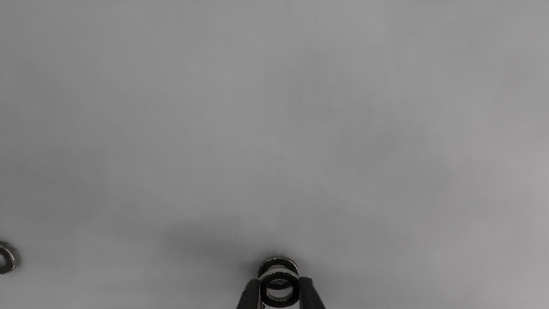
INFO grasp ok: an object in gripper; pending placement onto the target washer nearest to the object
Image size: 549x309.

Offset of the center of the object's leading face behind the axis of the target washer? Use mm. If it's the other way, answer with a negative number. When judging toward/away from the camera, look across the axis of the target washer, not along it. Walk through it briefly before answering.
Leading end at (279, 286), target washer at (278, 275)
Gap along the axis ≈ 7.8 mm
Pushed straight on, it lands at (279, 272)
Its miss has a component of 3.5 px toward the viewer
Scale that way ≈ 1.69 px/mm
Offset = 3.5 / 1.69 = 2.1 mm
=> -2.1
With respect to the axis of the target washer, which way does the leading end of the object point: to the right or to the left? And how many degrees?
Left, 1°
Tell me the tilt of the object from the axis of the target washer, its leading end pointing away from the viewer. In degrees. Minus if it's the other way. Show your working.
If it were straight, the object would be seen about 49° from end-on
It's seen about 46° from end-on
Its rear end leans 49 - 46 = 3° toward the viewer, so its leading end points away from the viewer
=> +3
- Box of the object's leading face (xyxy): [256, 268, 302, 304]
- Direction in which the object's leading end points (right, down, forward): [0.00, -0.26, 0.97]
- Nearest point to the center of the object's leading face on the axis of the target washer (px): (278, 290)
